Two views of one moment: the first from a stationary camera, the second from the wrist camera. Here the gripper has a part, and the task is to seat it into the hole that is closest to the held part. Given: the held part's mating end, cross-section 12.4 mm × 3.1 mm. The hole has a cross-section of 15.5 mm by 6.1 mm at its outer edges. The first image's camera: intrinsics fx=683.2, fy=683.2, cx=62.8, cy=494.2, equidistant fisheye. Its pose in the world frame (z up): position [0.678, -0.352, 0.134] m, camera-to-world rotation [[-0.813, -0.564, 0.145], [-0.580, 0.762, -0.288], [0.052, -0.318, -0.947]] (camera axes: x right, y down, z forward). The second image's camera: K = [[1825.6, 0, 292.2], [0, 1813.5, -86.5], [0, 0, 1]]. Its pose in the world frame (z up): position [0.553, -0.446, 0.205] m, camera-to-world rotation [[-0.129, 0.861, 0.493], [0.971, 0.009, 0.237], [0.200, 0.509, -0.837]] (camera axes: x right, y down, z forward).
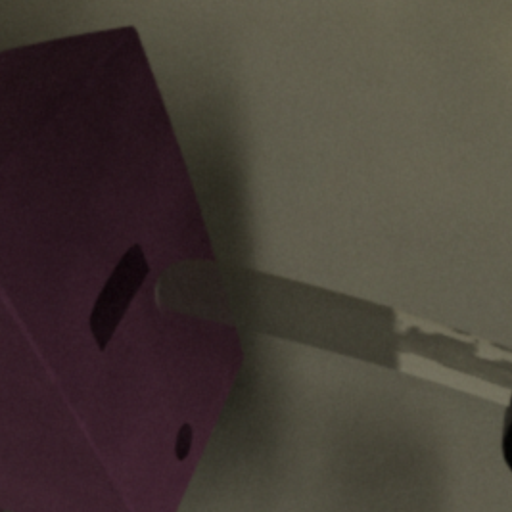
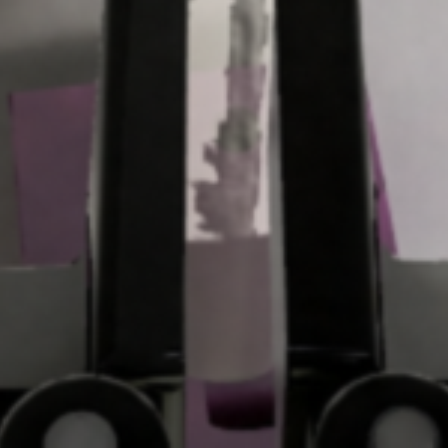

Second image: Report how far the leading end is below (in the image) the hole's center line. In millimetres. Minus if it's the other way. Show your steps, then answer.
Leading end at (221,373), hole at (276,399)
Gap along the axis ≈ 2.4 mm
Pushed straight in, it lands at (220,379)
Its miss has a component of 18.6 px toward the top of the picture
Scale that way ≈ 8.99 px/mm
Offset = 18.6 / 8.99 = 2.1 mm
Answer: -2.1

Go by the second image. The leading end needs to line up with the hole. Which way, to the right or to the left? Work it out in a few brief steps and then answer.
Leading end at (221,373), hole at (276,399)
Gap along the axis ≈ 2.4 mm
Pushed straight in, it lands at (220,379)
Its miss has a component of 55.8 px to the left
Scale that way ≈ 9.05 px/mm
Offset = 55.8 / 9.05 = 6.2 mm
Answer: right

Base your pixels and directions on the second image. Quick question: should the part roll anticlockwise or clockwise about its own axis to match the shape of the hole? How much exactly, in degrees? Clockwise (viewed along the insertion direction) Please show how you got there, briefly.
Across its leading end, its midline runs from (182,372) to (259,374)
Matched to the hole, that would run from (182,378) to (259,369)
So it's rolled about 9° clockwise
Answer: 9° anticlockwise

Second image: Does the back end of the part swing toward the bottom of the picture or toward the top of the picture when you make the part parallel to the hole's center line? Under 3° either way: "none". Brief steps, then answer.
Leading end at (221,373)
50 mm back along its center line: (231,107)
If it were straight, that would be at (233,217)
The difference has a component of 115.2 px toward the top of the picture
At about 10.66 px/mm, that's 115.2 / 10.66 = 10.8 mm
Its back end leans asin(10.8 / 50) = 12° that way, so its leading end points toward the bottom of the picture
Answer: down

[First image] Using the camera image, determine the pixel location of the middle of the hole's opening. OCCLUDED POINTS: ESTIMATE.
(119,291)

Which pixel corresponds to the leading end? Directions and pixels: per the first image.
(160,279)

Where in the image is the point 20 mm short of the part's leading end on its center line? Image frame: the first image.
(306,320)

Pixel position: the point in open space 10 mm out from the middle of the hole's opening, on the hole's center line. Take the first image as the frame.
(191,297)

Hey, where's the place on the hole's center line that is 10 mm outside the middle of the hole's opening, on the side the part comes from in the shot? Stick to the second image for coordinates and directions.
(280,374)

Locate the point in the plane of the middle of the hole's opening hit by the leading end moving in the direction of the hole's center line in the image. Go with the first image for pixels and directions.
(144,278)
